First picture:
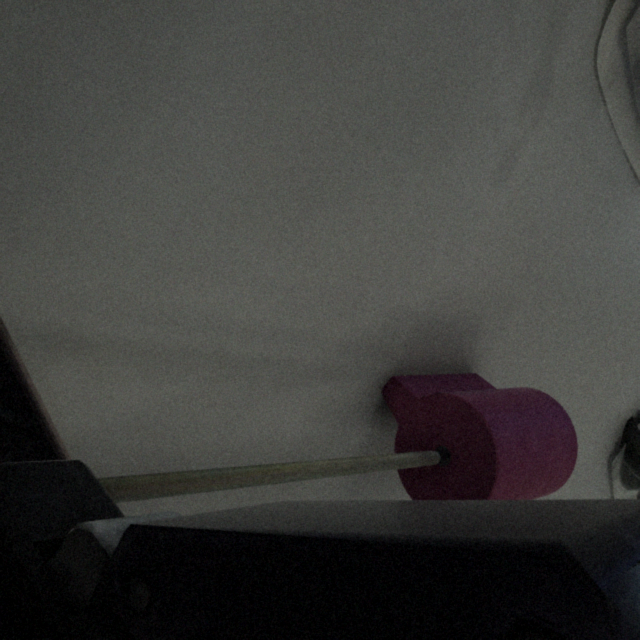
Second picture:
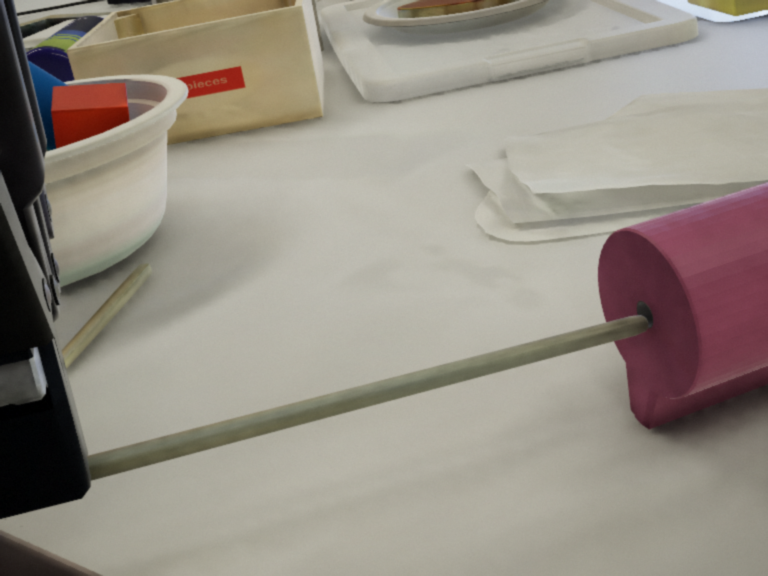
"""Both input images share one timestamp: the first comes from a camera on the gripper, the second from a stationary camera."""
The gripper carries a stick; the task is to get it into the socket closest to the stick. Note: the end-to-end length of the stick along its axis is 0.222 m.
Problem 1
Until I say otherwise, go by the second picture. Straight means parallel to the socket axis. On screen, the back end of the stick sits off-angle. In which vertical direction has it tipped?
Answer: Up
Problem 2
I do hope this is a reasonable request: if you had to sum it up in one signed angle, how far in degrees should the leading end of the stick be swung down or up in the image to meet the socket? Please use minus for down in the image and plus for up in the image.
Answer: +4.2°
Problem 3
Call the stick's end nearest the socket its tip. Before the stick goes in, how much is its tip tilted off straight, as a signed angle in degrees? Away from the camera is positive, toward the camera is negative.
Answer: -3.2°
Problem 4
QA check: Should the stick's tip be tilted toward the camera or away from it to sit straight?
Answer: The tip should be tilted 3.2° away from the camera.
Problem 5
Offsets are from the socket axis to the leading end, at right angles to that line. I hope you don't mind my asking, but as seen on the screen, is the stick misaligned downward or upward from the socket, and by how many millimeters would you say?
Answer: Downward, 2 mm
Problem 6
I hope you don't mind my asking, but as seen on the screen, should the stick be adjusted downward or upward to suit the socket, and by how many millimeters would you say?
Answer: Upward, 2 mm
